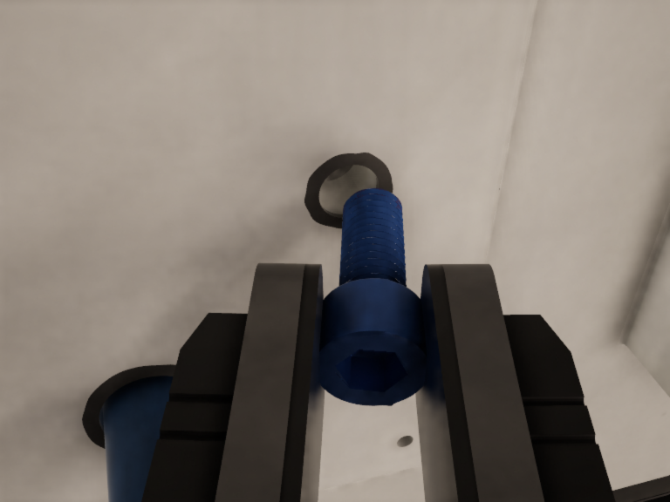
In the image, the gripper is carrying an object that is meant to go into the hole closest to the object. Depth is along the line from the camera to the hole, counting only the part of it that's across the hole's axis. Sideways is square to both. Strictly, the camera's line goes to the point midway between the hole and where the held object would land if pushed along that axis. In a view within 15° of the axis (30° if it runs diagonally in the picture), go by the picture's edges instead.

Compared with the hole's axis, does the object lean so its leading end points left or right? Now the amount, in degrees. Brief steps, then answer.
Leading end at (372, 209)
20 mm back along its center line: (371, 314)
If it were straight, that would be at (427, 304)
The difference has a component of 53.3 px left
At about 8.56 px/mm, that's 53.3 / 8.56 = 6.2 mm
Its tail end leans asin(6.2 / 20) = 18° that way, so its leading end points right
Final answer: Right, 18°

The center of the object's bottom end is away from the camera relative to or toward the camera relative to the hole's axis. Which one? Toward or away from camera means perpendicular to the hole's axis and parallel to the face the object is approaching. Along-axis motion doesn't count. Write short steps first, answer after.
Leading end at (372, 209), hole at (349, 191)
Gap along the axis ≈ 4.3 mm
Pushed straight in, it lands at (362, 192)
Its miss has a component of 7.5 px away from the camera
Scale that way ≈ 5.57 px/mm
Offset = 7.5 / 5.57 = 1.3 mm
Final answer: Away
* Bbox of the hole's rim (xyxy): [319, 165, 378, 217]
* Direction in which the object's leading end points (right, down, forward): [0.04, -0.65, 0.76]
